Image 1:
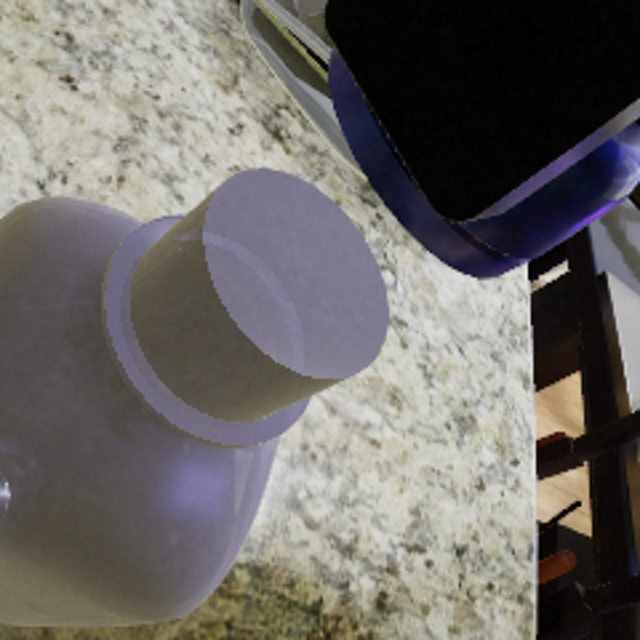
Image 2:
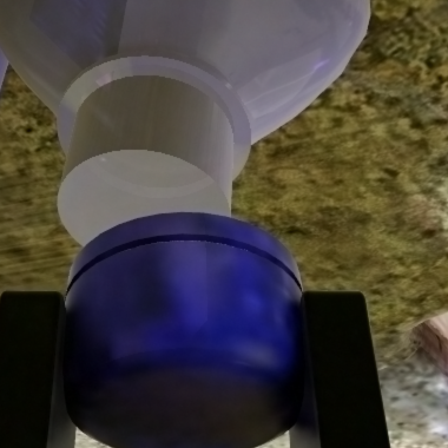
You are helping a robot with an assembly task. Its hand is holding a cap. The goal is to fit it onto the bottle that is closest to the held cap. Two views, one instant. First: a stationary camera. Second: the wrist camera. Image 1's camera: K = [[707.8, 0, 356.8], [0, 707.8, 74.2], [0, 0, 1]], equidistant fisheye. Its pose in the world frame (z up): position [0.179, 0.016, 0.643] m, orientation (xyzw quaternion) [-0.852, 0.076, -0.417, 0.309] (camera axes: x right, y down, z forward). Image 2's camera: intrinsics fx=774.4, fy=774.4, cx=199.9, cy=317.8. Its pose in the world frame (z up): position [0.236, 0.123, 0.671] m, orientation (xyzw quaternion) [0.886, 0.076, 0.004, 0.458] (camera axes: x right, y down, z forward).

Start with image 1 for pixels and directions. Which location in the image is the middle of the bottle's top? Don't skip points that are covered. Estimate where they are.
(304, 268)
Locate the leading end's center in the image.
(429, 151)
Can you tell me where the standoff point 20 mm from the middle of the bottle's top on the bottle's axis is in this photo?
(436, 174)
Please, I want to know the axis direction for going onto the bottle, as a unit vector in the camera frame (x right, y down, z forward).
[-0.66, 0.59, 0.46]
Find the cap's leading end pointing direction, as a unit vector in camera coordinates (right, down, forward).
[-0.72, 0.57, 0.40]
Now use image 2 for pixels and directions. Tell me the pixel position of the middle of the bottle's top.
(143, 215)
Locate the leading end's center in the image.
(184, 289)
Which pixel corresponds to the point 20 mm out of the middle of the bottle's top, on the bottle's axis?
(128, 324)
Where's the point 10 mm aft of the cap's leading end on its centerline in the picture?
(185, 353)
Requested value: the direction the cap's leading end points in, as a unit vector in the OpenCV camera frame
[-0.02, -0.83, 0.56]
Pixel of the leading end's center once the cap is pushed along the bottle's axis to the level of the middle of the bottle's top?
(193, 198)
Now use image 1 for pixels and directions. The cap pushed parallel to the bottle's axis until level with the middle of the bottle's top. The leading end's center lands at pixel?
(329, 226)
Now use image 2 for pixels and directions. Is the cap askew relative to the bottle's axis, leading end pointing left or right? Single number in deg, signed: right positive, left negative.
-5
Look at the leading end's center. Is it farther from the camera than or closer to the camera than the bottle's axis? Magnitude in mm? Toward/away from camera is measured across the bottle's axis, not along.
5 mm closer
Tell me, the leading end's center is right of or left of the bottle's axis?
Right
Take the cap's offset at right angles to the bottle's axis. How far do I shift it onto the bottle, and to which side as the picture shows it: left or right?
7 mm to the left
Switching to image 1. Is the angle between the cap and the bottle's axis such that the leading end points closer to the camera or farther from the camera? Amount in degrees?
4 deg closer
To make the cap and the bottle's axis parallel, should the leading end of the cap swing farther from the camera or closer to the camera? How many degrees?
4 deg farther
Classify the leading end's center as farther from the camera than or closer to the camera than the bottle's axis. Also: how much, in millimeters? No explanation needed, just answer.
8 mm farther
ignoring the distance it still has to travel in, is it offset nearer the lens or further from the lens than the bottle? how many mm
further from the lens, 8 mm
